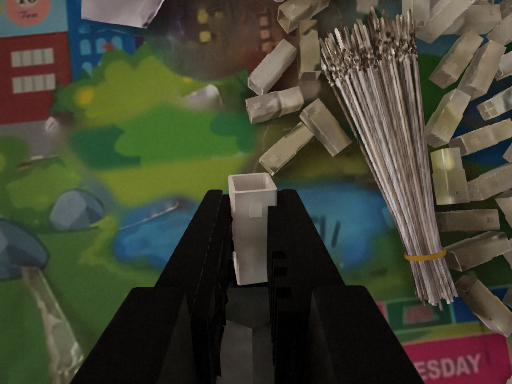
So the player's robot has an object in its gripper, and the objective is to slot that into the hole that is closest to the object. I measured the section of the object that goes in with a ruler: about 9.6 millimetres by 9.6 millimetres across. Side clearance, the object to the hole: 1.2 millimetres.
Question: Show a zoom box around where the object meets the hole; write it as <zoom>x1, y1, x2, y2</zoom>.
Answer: <zoom>170, 160, 340, 330</zoom>
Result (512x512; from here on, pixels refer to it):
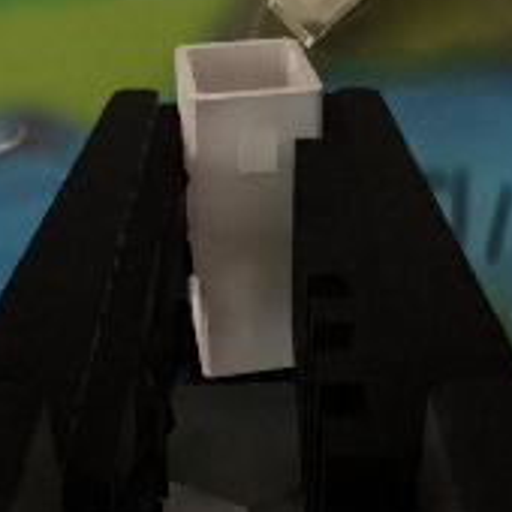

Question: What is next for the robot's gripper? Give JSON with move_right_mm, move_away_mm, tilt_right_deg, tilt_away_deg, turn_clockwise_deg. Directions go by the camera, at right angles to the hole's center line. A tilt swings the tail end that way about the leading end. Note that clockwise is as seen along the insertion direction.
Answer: {"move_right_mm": -0.3, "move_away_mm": 2.2, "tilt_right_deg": 0, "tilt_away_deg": 17, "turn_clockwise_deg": 9}

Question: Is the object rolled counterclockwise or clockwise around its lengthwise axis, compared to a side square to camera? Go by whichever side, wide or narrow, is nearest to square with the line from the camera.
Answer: Counterclockwise

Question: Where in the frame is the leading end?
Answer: [247, 334]

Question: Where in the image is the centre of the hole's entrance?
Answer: [244, 349]

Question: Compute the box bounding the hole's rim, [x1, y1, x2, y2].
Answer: [172, 319, 316, 385]

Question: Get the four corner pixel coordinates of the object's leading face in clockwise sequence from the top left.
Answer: [192, 307], [285, 295], [307, 364], [203, 378]

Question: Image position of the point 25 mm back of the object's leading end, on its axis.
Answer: [245, 78]

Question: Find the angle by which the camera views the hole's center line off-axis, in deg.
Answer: 63°

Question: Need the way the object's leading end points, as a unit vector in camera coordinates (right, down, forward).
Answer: [0.00, 0.89, 0.45]

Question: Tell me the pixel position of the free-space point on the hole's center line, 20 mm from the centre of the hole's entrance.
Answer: [241, 135]

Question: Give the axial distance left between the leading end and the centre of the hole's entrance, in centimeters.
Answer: 0.3 cm
